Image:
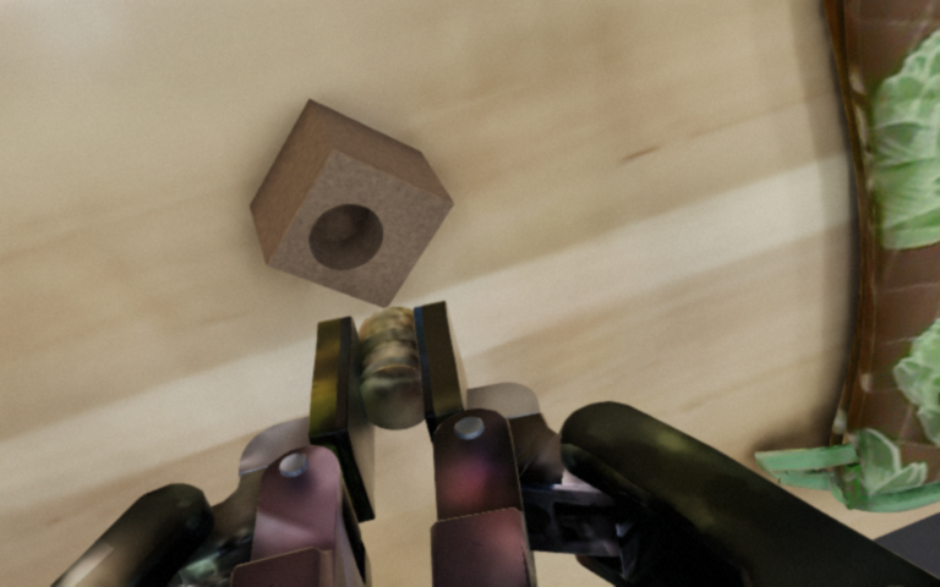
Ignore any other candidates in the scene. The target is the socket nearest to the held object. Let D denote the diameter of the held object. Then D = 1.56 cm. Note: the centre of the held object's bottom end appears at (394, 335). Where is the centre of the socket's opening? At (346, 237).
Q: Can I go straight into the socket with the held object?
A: Not yet. Swing the held object's back end 11° right and 8° to the far side, pivoting on its leading end. Move the held object 1 mm left and 8 mm to the near side. Then push it straight in.
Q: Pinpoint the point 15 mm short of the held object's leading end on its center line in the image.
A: (397, 377)
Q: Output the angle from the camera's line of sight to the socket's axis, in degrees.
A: 32°
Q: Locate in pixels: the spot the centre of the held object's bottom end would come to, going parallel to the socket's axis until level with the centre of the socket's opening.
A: (363, 264)
